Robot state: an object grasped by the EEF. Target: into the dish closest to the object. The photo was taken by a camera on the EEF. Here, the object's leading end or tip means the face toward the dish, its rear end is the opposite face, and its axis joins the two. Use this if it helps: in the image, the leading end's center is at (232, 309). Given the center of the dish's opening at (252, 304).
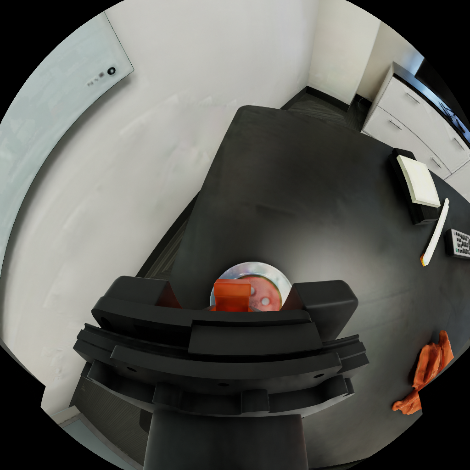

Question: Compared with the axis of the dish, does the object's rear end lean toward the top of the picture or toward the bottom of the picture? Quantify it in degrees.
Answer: Unclear from this view: somewhere between 10° up and 23° down. I'd look again from closer, or from another side.
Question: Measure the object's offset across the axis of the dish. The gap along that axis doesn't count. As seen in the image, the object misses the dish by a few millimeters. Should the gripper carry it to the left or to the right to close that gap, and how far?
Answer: To the right, 19.5 mm
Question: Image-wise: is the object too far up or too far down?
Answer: Too far down
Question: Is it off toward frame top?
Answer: No
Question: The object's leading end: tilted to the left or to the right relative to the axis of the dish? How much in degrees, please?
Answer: Hard to tell from this view: probably between 11° left and 22° right. I'd look again from closer, or from another side.
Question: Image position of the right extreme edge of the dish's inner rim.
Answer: (293, 302)
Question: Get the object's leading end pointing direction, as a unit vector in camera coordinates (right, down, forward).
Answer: [-0.01, 0.12, 0.99]
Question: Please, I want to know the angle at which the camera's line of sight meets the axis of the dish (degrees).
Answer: 7°
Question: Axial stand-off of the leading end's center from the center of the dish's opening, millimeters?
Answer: Hard to tell when looking along the axis: probably 0 to 11 mm. A look from the side would help.
